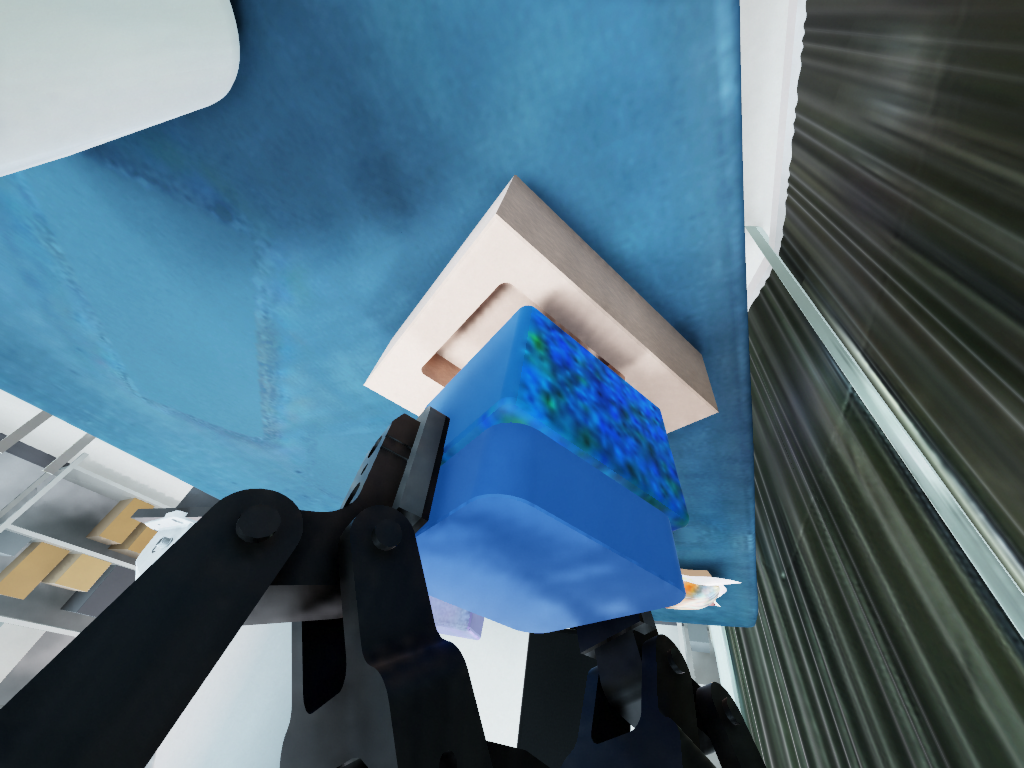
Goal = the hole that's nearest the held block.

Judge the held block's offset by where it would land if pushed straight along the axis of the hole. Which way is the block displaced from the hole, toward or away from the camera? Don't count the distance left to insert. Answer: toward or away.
toward

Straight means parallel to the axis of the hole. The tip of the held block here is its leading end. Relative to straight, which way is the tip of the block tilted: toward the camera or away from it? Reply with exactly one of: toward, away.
away

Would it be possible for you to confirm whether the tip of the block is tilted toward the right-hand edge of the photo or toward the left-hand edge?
It is tilted toward the left-hand edge.

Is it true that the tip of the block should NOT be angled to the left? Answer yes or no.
yes

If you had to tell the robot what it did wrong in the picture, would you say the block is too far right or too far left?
I'd say it's too far right.

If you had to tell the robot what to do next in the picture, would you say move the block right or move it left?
I'd say move it left.
